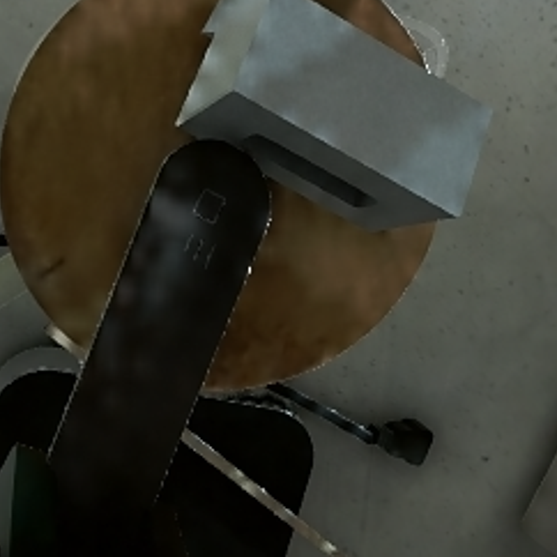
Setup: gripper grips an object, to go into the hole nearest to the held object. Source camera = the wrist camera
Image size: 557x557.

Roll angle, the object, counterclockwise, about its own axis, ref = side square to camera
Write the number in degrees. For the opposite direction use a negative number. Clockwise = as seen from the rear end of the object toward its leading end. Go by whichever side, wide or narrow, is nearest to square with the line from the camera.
-19

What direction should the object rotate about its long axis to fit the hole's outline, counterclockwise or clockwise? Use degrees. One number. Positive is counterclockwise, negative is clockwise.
0

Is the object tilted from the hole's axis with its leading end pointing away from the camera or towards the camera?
Away

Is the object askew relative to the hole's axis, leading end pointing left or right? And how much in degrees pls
0°
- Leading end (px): (233,148)
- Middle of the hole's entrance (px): (309,172)
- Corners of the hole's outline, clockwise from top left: (236,142), (257,132), (383,202), (357,208)
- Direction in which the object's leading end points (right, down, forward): [0.39, -0.86, 0.33]
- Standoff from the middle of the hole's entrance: 1 mm
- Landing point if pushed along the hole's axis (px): (235,143)
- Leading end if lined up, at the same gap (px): (308,176)
